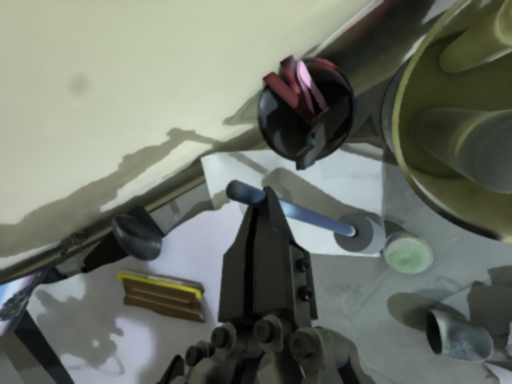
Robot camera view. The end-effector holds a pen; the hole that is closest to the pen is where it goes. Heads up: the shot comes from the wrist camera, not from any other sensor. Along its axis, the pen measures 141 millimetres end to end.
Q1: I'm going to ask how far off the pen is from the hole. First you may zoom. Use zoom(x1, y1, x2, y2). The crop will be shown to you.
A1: zoom(300, 200, 400, 300)
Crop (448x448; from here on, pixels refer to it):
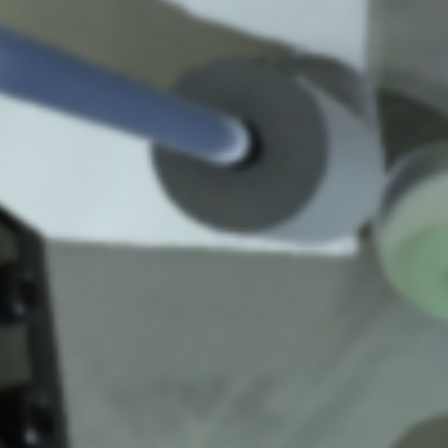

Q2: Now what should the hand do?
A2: Swing the pen's tail end 4 deg towards the camera, pivoting on its leading end. Then guide it straight in.
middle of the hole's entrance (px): (235, 143)
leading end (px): (226, 140)
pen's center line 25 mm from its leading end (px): (173, 121)
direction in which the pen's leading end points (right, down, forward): [0.62, 0.24, 0.75]
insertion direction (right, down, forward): [0.57, 0.23, 0.79]
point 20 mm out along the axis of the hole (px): (202, 131)
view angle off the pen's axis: 20 deg
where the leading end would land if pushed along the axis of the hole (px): (235, 143)
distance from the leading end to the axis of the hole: 0 mm
